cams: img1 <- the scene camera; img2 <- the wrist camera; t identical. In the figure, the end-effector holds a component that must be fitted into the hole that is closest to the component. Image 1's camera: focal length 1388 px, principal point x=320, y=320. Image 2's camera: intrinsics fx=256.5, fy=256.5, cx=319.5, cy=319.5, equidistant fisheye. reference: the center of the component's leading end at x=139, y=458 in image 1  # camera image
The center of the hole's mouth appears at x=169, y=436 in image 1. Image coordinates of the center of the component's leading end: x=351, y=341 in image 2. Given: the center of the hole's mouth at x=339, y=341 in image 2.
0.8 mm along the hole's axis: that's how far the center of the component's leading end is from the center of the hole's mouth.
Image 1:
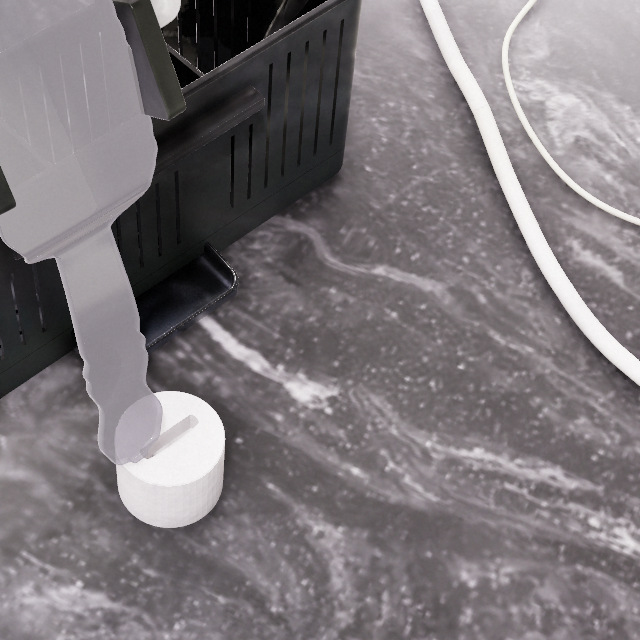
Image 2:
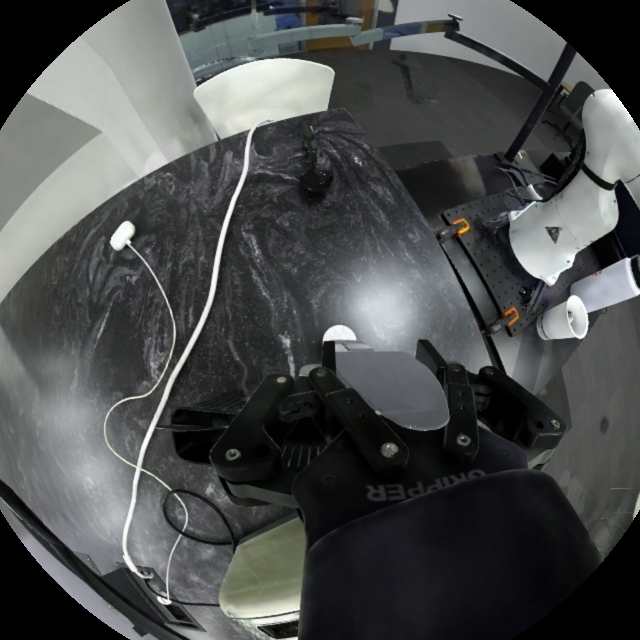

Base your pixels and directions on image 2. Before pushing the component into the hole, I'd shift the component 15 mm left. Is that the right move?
Not yet. Swing the component's top 12° up in the image, pivoting on its lower end. Then make that move, and guide it straight in.
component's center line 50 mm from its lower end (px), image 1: x=117, y=367
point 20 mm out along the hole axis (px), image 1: x=169, y=409
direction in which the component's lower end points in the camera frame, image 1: [0.06, 0.70, 0.71]
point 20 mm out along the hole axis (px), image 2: x=341, y=339
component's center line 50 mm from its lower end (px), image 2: x=357, y=346
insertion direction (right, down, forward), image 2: [0.00, 0.20, 0.98]
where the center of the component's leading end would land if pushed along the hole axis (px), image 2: x=351, y=341
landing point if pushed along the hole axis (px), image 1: x=139, y=459
